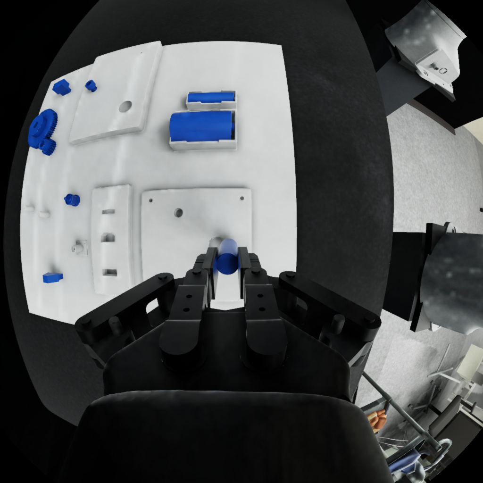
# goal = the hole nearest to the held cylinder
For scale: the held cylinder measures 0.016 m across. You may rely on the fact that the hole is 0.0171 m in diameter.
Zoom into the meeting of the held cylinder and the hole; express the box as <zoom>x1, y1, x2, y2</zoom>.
<zoom>180, 190, 280, 290</zoom>
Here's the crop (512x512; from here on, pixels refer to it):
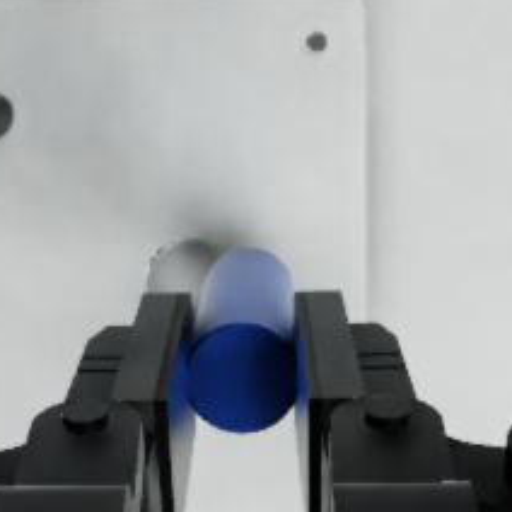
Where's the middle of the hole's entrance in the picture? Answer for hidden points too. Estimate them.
(189, 285)
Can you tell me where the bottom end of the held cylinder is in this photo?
(249, 290)
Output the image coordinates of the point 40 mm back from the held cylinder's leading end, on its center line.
(243, 359)
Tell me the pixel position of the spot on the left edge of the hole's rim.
(143, 285)
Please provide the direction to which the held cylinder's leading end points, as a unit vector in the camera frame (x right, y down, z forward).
[-0.04, -0.22, 0.97]
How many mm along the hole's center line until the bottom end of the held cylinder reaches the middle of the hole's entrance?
Unclear from nearly end-on: probably 0 to 17 mm. A look from the side would help.
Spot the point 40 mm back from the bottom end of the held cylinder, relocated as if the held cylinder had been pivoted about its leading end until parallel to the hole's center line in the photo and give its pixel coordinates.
(251, 309)
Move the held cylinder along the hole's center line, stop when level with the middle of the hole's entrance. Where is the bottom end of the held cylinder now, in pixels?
(249, 288)
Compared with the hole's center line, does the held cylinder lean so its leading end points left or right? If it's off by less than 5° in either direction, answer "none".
none
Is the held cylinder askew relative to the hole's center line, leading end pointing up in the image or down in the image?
up
